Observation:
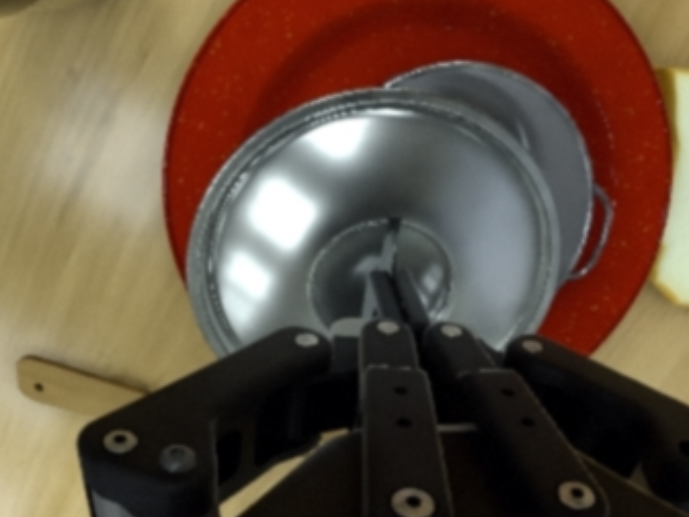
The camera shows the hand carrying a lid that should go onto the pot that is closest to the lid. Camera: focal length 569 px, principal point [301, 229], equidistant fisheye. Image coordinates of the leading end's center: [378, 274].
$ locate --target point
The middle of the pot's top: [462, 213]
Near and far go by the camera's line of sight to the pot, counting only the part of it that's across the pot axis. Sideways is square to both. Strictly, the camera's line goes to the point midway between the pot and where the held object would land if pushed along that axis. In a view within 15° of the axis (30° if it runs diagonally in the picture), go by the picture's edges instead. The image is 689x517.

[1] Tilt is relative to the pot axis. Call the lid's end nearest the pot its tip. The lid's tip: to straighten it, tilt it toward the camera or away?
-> Away, by 6°.
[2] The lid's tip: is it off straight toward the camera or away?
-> Toward, by 6°.
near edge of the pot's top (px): [389, 80]
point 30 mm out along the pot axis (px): [483, 238]
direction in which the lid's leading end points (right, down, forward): [-0.01, -0.41, 0.91]
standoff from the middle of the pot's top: 45.5 mm
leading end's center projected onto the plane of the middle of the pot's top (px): [366, 229]
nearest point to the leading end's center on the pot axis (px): [496, 254]
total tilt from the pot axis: 6°
